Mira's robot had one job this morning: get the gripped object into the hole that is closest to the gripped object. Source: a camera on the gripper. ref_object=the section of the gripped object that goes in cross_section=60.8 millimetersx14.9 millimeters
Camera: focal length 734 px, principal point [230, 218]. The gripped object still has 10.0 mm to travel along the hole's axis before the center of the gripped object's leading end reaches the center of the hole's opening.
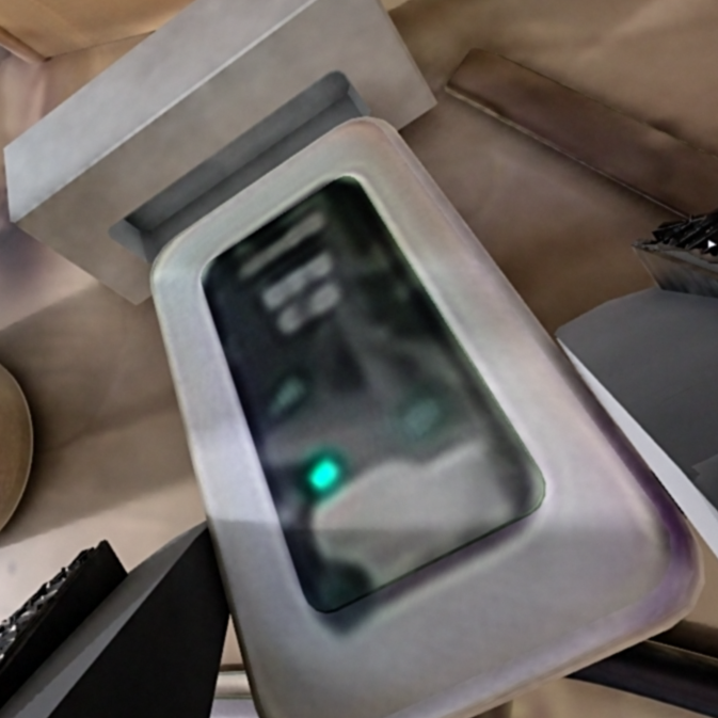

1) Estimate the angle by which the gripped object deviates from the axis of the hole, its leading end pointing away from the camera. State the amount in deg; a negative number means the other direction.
+1
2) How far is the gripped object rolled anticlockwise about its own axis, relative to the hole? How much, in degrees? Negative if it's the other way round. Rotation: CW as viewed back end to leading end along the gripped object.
0
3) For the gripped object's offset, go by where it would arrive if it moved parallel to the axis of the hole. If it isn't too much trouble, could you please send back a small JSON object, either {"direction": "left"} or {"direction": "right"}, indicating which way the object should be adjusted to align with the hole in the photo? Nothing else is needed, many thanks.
{"direction": "left"}
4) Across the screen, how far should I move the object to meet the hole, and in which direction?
4 mm to the left
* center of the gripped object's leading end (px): [266, 196]
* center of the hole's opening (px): [238, 174]
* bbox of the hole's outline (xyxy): [103, 64, 374, 268]
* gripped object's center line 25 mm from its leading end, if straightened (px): [305, 281]
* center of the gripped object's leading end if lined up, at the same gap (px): [250, 203]
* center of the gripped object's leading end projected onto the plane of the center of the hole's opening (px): [253, 168]
